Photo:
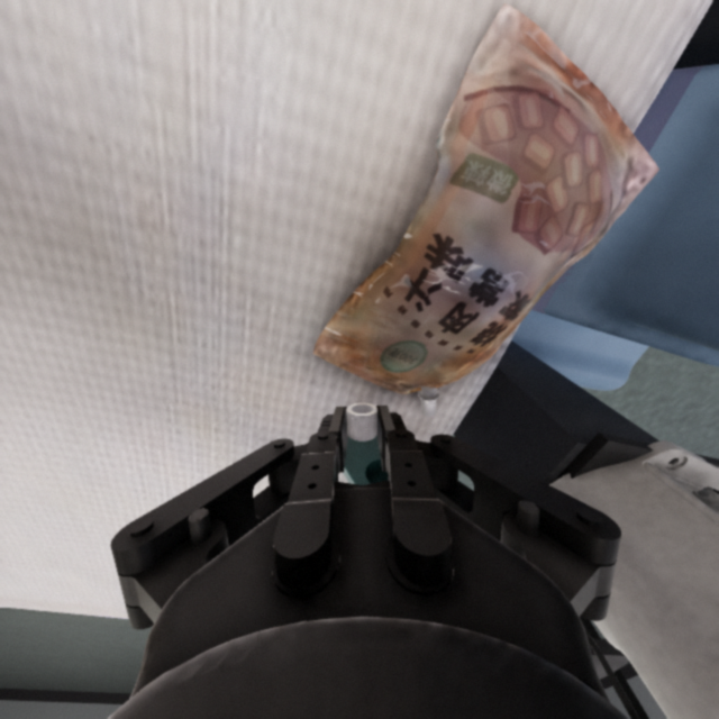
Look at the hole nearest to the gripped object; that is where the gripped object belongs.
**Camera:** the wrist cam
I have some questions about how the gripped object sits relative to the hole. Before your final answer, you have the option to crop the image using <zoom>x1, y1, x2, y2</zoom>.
<zoom>300, 380, 430, 510</zoom>
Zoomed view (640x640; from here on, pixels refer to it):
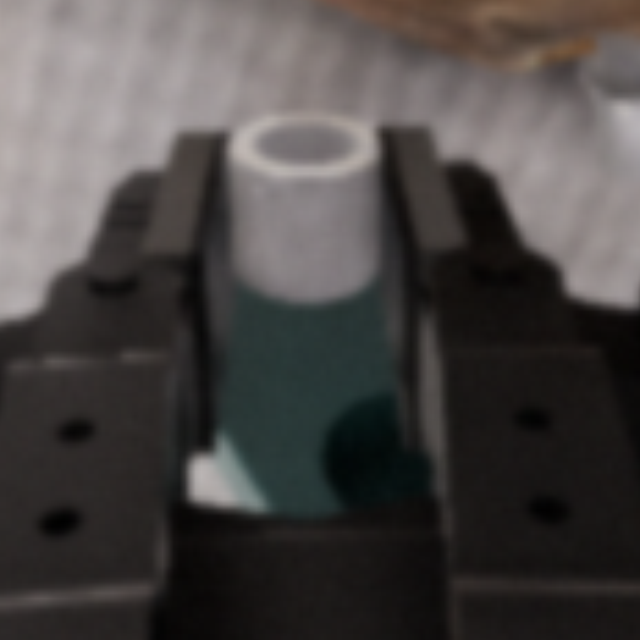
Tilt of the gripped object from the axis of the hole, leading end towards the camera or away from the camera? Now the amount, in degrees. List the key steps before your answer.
Leading end at [306, 265]
10 mm back along its center line: [305, 192]
If it were straight, that would be at [296, 204]
The difference has a component of 13.3 px away from the camera
At about 5.4 px/mm, that's 13.3 / 5.4 = 2.5 mm
Its rear end leans asin(2.5 / 10) = 14° that way, so its leading end points towards the camera
Answer: 14° towards
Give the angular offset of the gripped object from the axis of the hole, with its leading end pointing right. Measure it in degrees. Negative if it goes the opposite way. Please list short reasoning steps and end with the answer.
Leading end at [306, 265]
10 mm back along its center line: [305, 192]
If it were straight, that would be at [296, 204]
The difference has a component of 11.1 px right
At about 8.08 px/mm, that's 11.1 / 8.08 = 1.4 mm
Its rear end leans asin(1.4 / 10) = 8° that way, so its leading end points left
Answer: -8
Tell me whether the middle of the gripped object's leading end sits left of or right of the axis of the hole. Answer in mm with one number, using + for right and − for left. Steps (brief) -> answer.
Leading end at [306, 265], hole at [394, 453]
Gap along the axis ≈ 30.8 mm
Pushed straight in, it lands at [333, 432]
Its miss has a component of 57.8 px left
Scale that way ≈ 7.33 px/mm
Offset = 57.8 / 7.33 = 7.9 mm
Answer: -7.9
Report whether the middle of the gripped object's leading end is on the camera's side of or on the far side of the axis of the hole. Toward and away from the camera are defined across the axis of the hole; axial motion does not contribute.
Far side
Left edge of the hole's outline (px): [321, 464]
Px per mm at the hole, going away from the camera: 6.4
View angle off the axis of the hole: 38°
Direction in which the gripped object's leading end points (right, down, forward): [0.00, 0.98, 0.21]
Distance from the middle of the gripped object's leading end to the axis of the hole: 9.2 mm
